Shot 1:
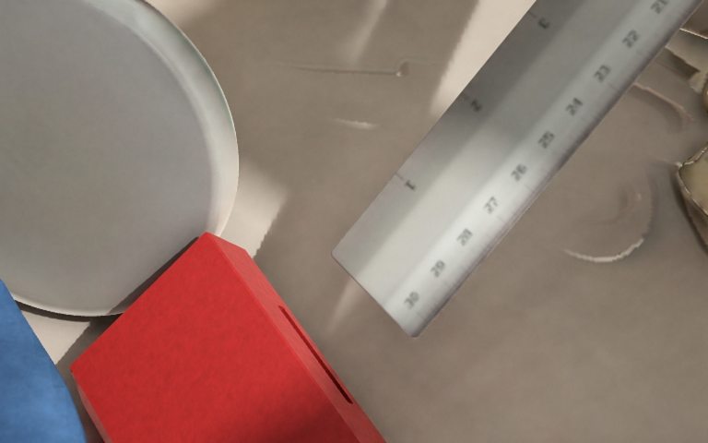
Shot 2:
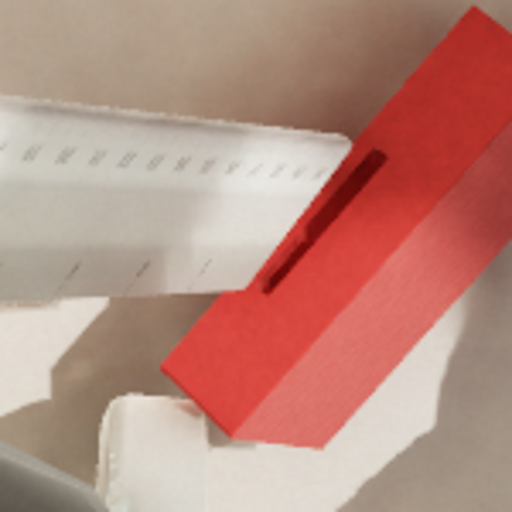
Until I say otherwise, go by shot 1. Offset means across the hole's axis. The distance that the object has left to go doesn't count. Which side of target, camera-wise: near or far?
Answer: Near.
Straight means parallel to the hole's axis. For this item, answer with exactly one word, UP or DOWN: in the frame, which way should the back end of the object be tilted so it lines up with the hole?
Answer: DOWN
